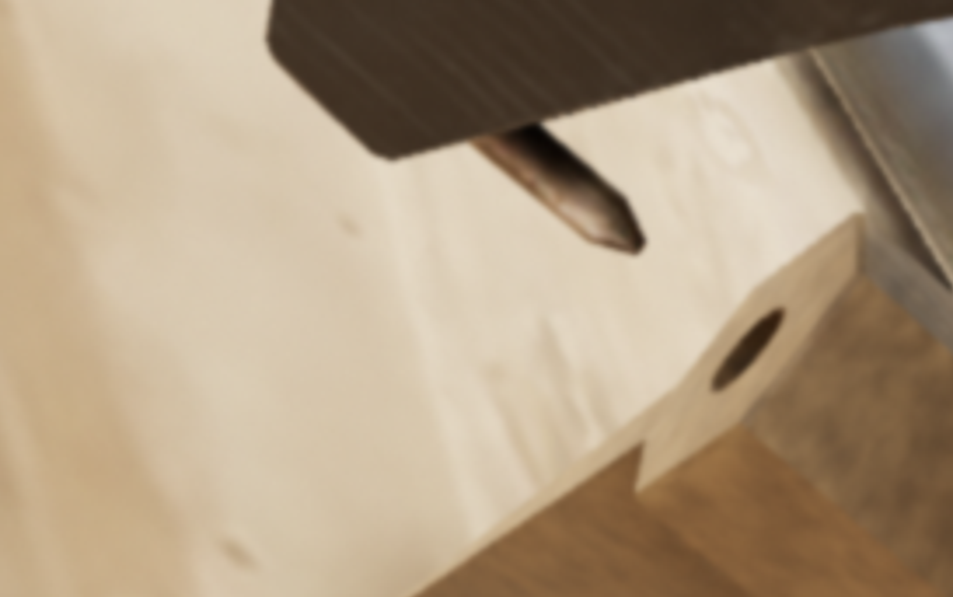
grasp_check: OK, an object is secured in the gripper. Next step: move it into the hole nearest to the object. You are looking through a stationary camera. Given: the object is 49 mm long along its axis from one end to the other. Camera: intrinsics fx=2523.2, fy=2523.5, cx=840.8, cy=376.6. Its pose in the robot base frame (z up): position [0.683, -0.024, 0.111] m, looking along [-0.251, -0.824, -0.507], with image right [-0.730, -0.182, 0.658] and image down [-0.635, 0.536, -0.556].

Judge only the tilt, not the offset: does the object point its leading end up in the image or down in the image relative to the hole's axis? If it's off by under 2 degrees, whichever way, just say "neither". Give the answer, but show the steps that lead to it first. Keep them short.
Leading end at (642, 249)
10 mm back along its center line: (526, 152)
If it were straight, that would be at (527, 150)
The difference has a component of 2.5 px down in the image
At about 15.19 px/mm, that's 2.5 / 15.19 = 0.2 mm
Its back end leans asin(0.2 / 10) = 1° that way, so its leading end points up in the image
Answer: neither

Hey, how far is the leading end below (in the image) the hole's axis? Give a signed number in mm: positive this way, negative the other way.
-0.5

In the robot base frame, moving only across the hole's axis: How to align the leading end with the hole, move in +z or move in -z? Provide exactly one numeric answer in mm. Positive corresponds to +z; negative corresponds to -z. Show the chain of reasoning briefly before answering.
Move down in the image ≈ 0.5 mm, along [0.00, 0.54, -0.84]
Move away from the camera ≈ -3.2 mm, along [0.00, -0.84, -0.54]
z: 0.5 × -0.84 + -3.2 × -0.54 = 1.3 mm
Answer: 1.3

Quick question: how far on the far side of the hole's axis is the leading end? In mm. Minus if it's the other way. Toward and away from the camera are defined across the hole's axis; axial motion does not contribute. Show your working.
Leading end at (642, 249), hole at (747, 350)
Gap along the axis ≈ 9.2 mm
Pushed straight in, it lands at (744, 337)
Its miss has a component of 10.3 px away from the camera
Scale that way ≈ 3.21 px/mm
Offset = 10.3 / 3.21 = 3.2 mm
Answer: 3.2

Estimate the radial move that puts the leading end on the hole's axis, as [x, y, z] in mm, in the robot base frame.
[0.0, 3.0, 1.3]

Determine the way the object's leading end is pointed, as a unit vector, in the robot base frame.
[-1.00, 0.02, 0.03]

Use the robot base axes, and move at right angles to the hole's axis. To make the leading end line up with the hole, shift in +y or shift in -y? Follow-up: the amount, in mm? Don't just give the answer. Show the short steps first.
Move down in the image ≈ 0.5 mm, along [0.00, 0.54, -0.84]
Move away from the camera ≈ -3.2 mm, along [0.00, -0.84, -0.54]
y: 0.5 × 0.54 + -3.2 × -0.84 = 3.0 mm
Answer: +y, 3.0 mm

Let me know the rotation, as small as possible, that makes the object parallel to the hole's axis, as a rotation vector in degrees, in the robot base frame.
[0, -2, 1]
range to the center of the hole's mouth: 16.8 cm
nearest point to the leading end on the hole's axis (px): (642, 260)
